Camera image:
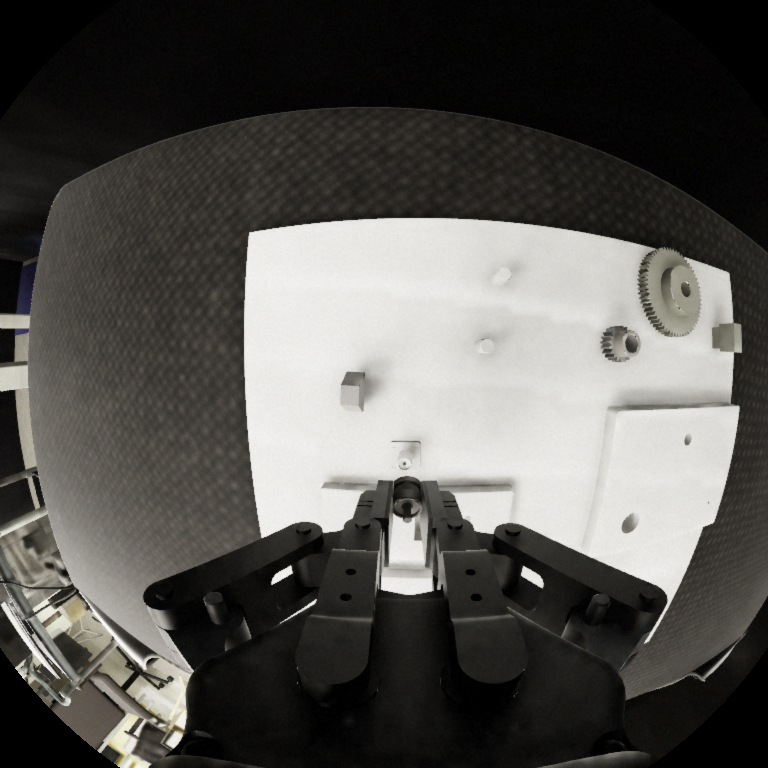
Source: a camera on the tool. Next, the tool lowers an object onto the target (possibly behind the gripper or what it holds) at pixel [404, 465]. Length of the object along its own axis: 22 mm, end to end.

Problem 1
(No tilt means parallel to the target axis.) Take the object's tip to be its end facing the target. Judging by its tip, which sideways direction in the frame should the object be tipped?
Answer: Right
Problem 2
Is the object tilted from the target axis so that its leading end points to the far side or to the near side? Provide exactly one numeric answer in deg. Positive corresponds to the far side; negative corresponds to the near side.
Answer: -16
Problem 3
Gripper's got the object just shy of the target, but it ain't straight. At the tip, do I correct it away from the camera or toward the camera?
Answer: Away
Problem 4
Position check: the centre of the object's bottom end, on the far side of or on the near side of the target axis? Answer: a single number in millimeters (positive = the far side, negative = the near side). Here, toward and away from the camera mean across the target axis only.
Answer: +2.6
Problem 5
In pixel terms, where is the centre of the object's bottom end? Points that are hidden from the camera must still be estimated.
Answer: (406, 487)
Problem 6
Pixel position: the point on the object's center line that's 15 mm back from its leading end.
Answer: (407, 509)
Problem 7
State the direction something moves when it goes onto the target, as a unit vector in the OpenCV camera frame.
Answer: [0.09, -0.10, 0.99]
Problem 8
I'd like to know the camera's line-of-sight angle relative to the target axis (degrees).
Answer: 20
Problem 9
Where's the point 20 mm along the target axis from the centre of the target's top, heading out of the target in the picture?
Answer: (403, 479)
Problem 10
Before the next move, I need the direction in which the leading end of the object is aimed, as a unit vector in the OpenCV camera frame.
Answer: [0.05, -0.36, 0.93]
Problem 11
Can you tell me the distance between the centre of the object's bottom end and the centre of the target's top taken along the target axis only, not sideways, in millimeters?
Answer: 23.7
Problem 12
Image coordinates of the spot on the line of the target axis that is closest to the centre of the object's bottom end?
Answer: (402, 482)
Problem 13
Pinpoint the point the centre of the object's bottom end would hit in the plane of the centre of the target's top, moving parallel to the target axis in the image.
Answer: (407, 469)
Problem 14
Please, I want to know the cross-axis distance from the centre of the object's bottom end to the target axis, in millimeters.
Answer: 3.3
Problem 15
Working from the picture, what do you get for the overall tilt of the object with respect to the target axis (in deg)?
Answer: 16
